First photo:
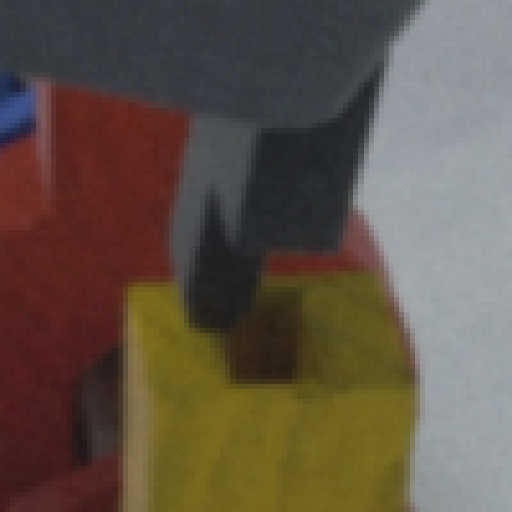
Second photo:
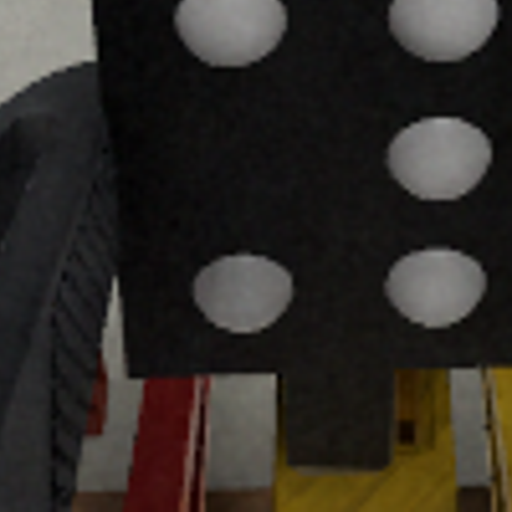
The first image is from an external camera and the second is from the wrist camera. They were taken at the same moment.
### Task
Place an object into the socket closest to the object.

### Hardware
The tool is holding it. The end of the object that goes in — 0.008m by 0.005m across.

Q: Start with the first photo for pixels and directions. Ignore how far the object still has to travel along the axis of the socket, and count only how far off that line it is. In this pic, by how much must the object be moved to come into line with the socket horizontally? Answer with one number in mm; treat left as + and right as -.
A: -5 mm
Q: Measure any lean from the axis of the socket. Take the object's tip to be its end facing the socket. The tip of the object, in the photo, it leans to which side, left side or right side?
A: left
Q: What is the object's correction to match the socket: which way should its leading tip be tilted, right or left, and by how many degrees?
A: Right, 8 degrees
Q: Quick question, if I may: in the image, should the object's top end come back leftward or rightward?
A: It should come back 8° leftward.
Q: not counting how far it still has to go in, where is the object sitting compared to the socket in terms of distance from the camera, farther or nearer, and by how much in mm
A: farther, 1 mm
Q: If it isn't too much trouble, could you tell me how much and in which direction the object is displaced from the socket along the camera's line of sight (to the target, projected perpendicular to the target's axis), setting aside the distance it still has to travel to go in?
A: 1 mm away from the camera
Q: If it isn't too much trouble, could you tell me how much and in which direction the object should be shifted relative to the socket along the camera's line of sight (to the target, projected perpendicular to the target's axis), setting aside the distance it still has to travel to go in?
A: 1 mm toward the camera
